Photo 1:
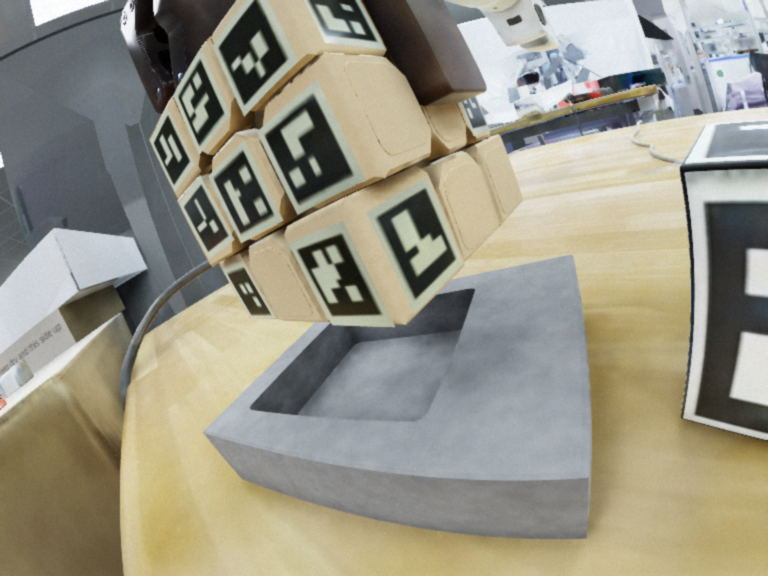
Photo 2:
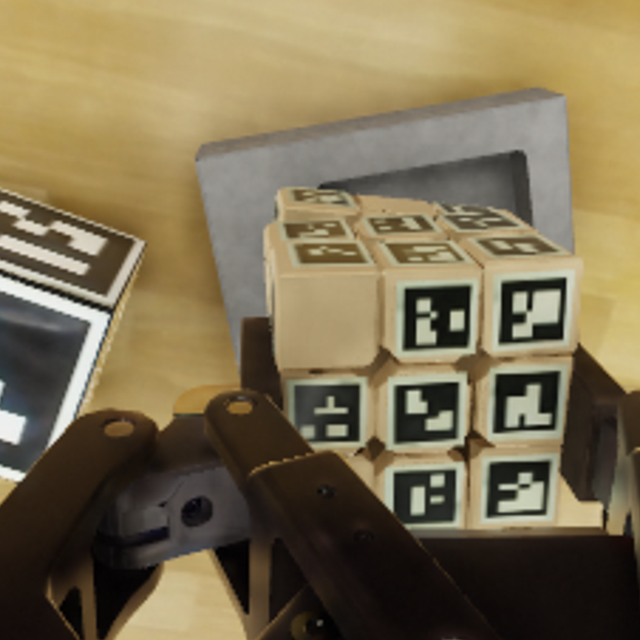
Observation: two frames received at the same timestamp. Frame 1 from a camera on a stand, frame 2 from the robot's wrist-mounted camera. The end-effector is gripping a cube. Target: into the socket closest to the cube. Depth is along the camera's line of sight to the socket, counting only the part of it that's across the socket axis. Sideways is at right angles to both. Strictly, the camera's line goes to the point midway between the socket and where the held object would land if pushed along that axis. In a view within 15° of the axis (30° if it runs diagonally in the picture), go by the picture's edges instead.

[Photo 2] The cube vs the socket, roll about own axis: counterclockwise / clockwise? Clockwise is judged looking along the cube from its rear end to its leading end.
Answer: clockwise
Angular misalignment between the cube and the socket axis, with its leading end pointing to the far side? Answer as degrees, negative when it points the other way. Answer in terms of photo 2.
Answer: +1
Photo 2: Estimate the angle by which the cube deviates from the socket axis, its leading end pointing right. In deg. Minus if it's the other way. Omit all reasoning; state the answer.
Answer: -1
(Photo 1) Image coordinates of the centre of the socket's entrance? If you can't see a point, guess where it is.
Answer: [367, 347]
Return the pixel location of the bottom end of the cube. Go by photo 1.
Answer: [386, 261]
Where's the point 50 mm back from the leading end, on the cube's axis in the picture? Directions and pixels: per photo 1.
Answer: [302, 73]
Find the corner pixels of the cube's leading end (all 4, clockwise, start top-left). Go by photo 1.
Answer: [247, 322], [378, 234], [531, 200], [407, 332]
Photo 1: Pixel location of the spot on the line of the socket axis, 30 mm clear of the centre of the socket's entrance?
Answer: [324, 259]
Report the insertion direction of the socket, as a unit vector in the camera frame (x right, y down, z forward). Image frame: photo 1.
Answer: [0.38, 0.87, 0.30]
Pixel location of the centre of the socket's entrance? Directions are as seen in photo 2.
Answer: [432, 266]
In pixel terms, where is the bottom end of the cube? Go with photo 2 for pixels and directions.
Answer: [375, 302]
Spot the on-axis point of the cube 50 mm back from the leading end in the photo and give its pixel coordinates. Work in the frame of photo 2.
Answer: [414, 395]
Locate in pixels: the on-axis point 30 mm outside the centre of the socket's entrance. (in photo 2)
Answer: [458, 305]
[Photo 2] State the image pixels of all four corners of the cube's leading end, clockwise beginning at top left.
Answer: [277, 184], [504, 206], [465, 407], [255, 391]
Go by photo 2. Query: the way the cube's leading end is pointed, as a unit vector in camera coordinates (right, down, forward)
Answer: [-0.04, -0.29, 0.96]
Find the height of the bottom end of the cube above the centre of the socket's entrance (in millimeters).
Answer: 25.7 mm
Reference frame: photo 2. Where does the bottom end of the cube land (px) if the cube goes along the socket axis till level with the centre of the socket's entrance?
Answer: [363, 268]
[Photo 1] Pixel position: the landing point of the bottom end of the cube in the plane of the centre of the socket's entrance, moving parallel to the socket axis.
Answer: [423, 347]
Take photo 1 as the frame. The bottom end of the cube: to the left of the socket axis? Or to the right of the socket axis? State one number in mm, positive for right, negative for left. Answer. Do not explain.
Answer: +14.5
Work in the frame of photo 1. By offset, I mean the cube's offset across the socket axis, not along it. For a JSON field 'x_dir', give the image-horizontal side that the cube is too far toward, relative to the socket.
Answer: right
